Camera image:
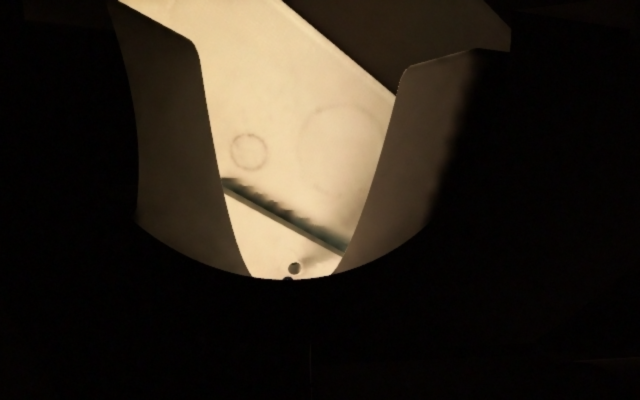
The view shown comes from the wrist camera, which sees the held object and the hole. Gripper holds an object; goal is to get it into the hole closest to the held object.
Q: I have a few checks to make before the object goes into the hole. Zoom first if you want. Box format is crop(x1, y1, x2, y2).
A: crop(230, 230, 330, 330)
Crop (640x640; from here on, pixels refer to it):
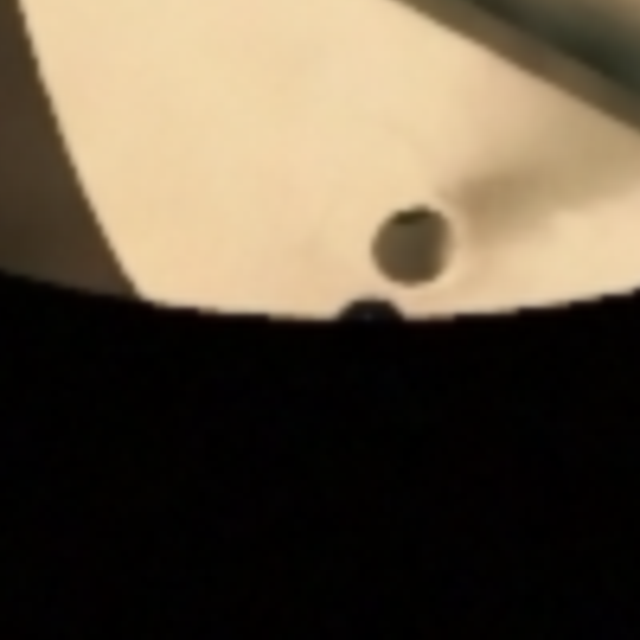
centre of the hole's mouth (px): [415, 247]
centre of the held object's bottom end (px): [368, 337]
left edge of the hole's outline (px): [372, 254]
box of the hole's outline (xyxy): [372, 208, 457, 285]
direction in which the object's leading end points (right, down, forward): [-0.16, 0.01, 0.99]
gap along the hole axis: 15.1 mm
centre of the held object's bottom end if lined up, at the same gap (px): [427, 326]
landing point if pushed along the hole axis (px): [361, 256]
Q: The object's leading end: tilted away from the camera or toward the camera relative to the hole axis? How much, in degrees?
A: Unclear from this view: somewhere between 21° toward and 19° away. A closer look or another angle would help.
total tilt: 13°
